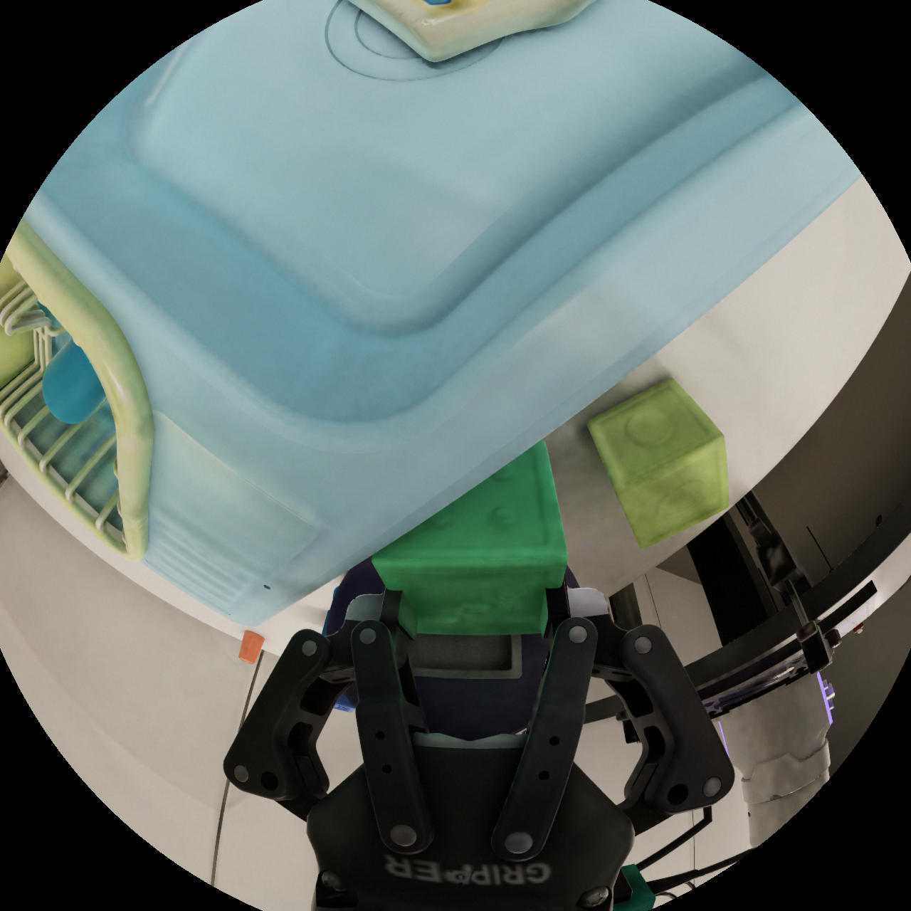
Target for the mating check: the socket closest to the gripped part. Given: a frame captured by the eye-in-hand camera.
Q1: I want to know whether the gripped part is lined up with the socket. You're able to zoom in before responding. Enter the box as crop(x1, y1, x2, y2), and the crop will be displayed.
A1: crop(330, 400, 650, 720)
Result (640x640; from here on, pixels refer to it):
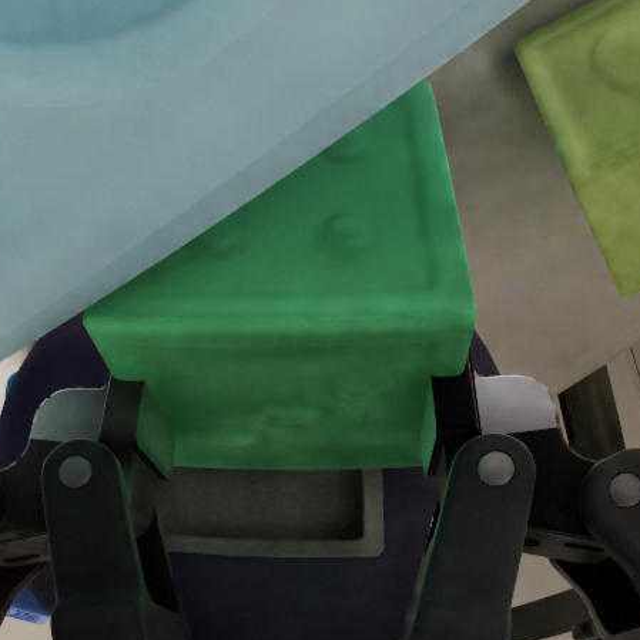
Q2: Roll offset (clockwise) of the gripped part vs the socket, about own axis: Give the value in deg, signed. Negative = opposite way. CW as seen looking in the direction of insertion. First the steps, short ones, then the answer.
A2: Across its leading end, its midline runs from (182,357) to (430,353)
Matched to the socket, that would run from (182,357) to (430,353)
So it's rolled about 0°
Answer: 0
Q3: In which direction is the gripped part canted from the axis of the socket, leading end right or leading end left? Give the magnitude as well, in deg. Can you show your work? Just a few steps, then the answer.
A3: Leading end at (305,358)
50 mm back along its center line: (288,200)
If it were straight, that would be at (292,202)
The difference has a component of 3.2 px left
At about 6.14 px/mm, that's 3.2 / 6.14 = 0.5 mm
Its back end leans asin(0.5 / 50) = 1° that way, so its leading end points right
Answer: 1° right
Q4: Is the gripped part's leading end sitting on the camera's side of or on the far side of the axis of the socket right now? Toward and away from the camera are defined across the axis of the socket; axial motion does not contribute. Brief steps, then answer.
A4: Leading end at (305,358), socket at (245,429)
Gap along the axis ≈ 22.9 mm
Pushed straight in, it lands at (308,404)
Its miss has a component of 14.7 px away from the camera
Scale that way ≈ 3.6 px/mm
Offset = 14.7 / 3.6 = 4.1 mm
Answer: Far side
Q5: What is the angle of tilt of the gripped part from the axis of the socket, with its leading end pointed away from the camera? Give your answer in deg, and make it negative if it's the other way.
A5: -1
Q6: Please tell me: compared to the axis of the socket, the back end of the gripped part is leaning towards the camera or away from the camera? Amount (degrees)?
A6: 1° away
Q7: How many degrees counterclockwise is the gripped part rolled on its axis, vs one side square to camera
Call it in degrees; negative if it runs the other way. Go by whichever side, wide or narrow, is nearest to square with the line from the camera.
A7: -6
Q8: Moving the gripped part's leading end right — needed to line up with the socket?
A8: No
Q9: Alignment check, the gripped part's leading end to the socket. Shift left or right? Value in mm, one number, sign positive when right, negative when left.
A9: -16.2
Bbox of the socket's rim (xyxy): [112, 331, 365, 540]
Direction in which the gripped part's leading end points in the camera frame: [0.11, 0.78, 0.61]
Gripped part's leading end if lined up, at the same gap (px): (233,386)
